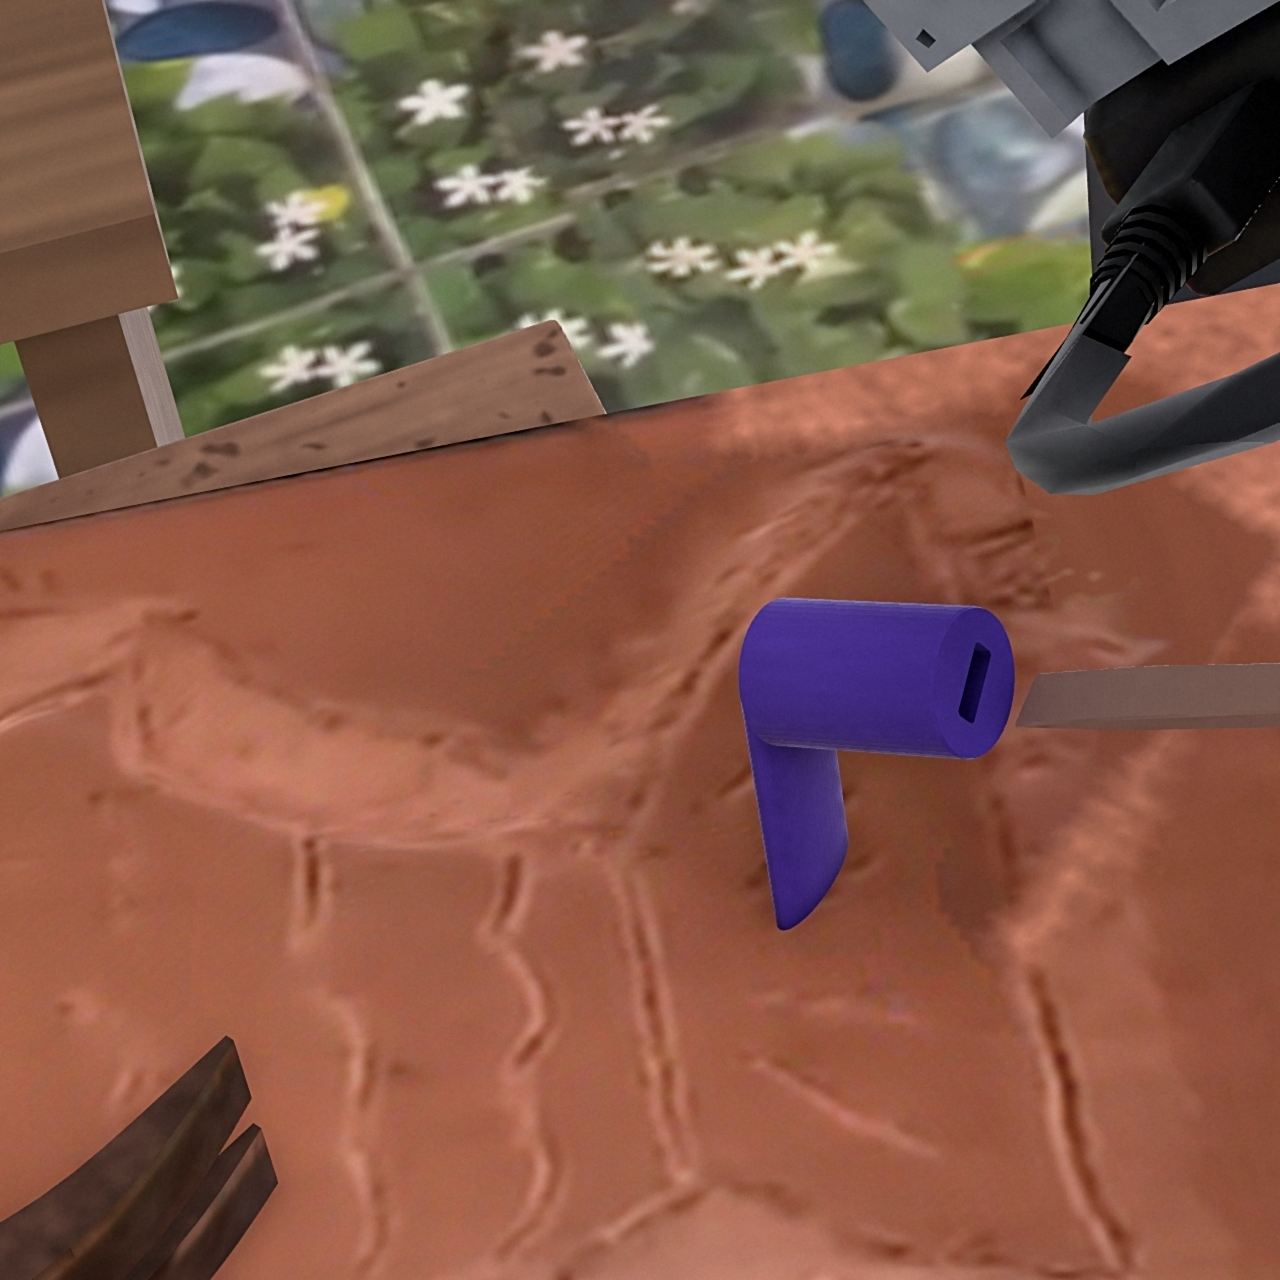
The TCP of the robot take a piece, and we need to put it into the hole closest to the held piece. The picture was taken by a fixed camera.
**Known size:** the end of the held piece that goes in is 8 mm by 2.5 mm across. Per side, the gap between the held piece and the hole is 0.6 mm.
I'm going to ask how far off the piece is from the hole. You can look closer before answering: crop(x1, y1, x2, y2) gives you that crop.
crop(880, 520, 1280, 920)
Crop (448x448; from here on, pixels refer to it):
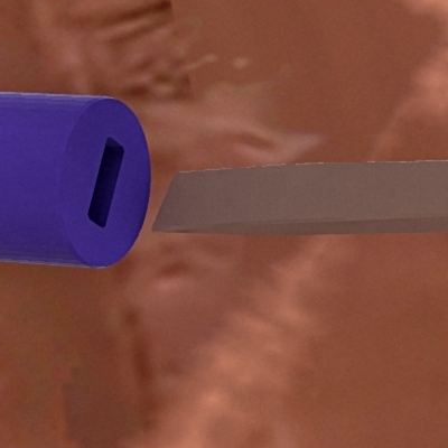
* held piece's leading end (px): (164, 202)
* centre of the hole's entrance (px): (106, 182)
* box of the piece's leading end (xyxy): [150, 169, 179, 234]
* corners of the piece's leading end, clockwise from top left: (175, 169), (179, 175), (153, 234), (150, 229)
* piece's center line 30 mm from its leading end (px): (410, 196)
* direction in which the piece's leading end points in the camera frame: [-0.76, 0.03, 0.65]
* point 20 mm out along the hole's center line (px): (272, 192)
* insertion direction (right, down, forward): [-0.79, -0.04, 0.61]
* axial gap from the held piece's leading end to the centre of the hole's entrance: 2.6 mm
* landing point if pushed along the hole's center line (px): (143, 200)

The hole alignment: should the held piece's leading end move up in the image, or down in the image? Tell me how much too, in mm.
up, 1.7 mm

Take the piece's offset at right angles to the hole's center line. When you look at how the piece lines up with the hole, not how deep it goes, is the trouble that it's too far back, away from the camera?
Yes

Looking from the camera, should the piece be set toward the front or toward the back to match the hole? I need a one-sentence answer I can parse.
It should be set toward the front.

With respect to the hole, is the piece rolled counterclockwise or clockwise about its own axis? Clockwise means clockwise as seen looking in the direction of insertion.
clockwise

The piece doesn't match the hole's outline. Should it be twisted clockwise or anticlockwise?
anticlockwise

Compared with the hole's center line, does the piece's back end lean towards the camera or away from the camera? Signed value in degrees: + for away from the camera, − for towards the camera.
-3

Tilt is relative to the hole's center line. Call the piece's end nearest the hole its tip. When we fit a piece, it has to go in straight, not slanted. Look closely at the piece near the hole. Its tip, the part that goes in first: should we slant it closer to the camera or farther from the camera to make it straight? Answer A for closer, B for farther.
A

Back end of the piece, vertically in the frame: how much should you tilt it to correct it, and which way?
4°, down

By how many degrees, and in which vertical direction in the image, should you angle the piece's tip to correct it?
4° up
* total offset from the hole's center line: 7.8 mm
